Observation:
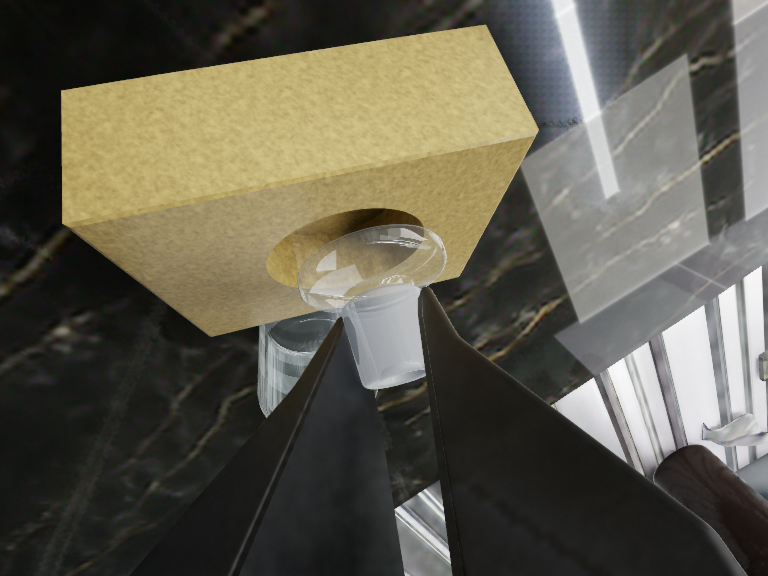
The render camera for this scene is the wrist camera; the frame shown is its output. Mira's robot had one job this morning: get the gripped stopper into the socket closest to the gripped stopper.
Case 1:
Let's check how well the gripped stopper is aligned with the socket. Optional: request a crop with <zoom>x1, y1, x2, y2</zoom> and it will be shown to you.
<zoom>130, 0, 530, 400</zoom>
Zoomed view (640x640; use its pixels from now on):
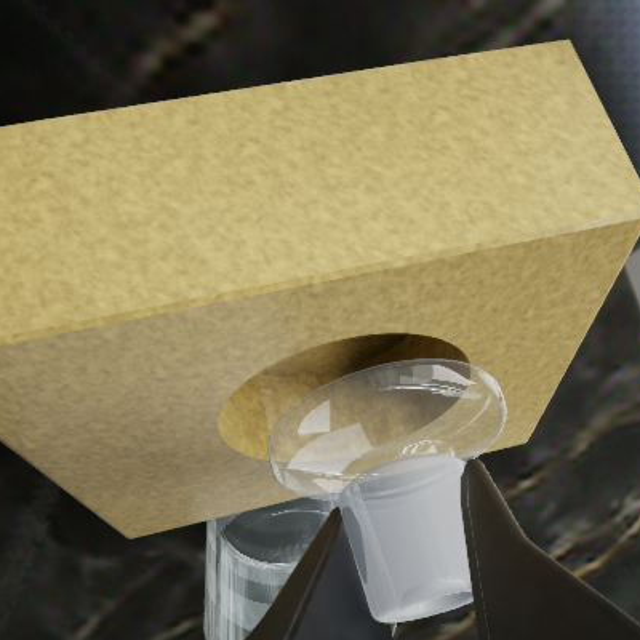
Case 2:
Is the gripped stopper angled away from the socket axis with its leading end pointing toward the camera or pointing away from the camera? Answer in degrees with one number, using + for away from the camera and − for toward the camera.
1
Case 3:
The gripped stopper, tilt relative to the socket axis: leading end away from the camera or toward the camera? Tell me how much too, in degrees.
Away, 1 deg
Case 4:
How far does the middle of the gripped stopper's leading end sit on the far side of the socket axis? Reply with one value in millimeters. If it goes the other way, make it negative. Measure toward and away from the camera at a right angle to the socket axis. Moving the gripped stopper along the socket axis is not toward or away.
3.8
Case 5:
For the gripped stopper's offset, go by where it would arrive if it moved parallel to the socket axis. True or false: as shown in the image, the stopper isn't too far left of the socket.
True
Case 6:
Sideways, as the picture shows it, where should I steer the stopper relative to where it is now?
Further left
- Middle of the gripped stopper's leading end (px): (384, 420)
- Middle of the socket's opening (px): (348, 406)
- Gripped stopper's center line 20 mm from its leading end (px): (417, 536)
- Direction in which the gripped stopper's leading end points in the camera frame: [-0.26, -0.89, 0.36]
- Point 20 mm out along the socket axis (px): (381, 526)
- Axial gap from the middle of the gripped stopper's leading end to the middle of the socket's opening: 2.1 mm
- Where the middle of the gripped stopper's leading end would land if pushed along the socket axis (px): (380, 408)
